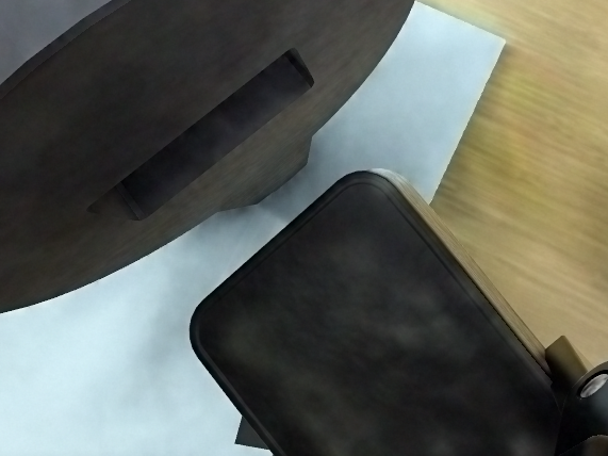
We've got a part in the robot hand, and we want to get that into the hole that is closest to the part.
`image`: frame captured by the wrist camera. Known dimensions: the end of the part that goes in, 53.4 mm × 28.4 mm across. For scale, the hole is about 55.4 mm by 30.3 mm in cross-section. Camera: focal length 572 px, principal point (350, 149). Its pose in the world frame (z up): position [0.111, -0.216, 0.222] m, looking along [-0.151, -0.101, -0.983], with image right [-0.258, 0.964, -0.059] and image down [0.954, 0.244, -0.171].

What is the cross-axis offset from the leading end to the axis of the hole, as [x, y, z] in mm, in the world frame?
[0.6, -0.4, -1.6]
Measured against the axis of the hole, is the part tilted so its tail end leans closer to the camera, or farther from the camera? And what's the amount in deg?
0.5° farther
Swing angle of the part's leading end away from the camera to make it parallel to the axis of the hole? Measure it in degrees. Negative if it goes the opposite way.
0.5
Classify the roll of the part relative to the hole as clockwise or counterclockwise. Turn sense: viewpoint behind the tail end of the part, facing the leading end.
counterclockwise
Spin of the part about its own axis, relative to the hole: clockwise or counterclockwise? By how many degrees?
9.7° counterclockwise
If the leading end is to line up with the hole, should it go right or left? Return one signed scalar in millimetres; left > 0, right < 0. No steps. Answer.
0.5
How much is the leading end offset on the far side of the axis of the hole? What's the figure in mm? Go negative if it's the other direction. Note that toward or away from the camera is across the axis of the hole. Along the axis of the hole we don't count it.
-1.7
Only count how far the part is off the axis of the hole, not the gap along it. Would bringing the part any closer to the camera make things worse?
Yes
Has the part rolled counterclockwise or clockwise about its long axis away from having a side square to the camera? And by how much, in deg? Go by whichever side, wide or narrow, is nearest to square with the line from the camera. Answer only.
16.1° counterclockwise
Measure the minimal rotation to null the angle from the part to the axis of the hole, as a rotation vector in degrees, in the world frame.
[1, 0, -1]
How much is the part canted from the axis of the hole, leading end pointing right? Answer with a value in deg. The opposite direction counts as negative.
-1.3
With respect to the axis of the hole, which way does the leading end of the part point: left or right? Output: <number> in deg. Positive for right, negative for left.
-1.3
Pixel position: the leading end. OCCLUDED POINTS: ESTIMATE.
(285, 231)
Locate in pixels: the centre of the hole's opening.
(212, 140)
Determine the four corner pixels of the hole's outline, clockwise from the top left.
(79, 213), (297, 42), (315, 84), (142, 221)
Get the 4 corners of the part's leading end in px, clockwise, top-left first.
(180, 311), (351, 160), (372, 164), (234, 285)
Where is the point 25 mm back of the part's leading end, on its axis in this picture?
(359, 323)
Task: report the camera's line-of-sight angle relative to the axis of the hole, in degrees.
71.2
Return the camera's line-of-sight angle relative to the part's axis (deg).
83.0
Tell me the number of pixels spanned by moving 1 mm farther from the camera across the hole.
1.4
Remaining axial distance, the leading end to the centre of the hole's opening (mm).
26.8 mm
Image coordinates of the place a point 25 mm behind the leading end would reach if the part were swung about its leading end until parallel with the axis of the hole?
(357, 325)
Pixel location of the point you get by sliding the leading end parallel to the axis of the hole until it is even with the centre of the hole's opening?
(212, 137)
